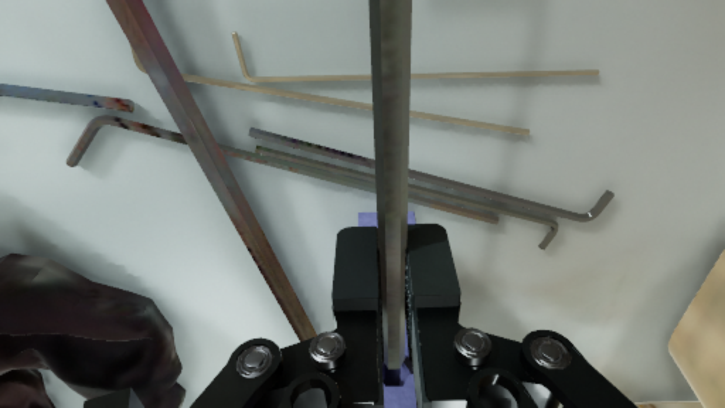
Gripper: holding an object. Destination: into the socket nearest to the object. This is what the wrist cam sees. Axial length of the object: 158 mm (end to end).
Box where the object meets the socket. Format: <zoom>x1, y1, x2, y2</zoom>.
<zoom>340, 258, 490, 408</zoom>
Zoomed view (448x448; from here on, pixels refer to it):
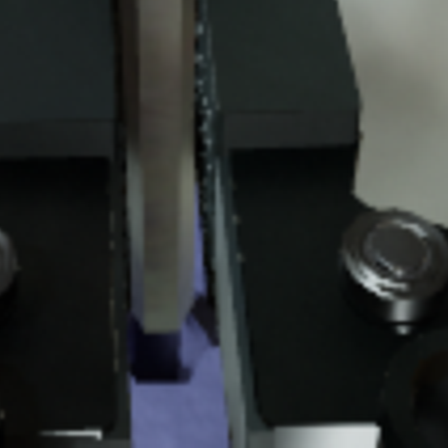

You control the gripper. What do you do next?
Tilt the object's back end 4.0° further from the camera, pivoting on its leading end. Then push it straight in.
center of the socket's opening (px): (160, 341)
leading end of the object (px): (160, 308)
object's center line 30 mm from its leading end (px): (157, 57)
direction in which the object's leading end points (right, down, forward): [0.05, 0.77, 0.63]
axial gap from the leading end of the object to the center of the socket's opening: 4.3 mm
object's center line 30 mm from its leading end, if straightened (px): (168, 34)
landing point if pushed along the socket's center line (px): (159, 340)
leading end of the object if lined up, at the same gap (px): (161, 309)
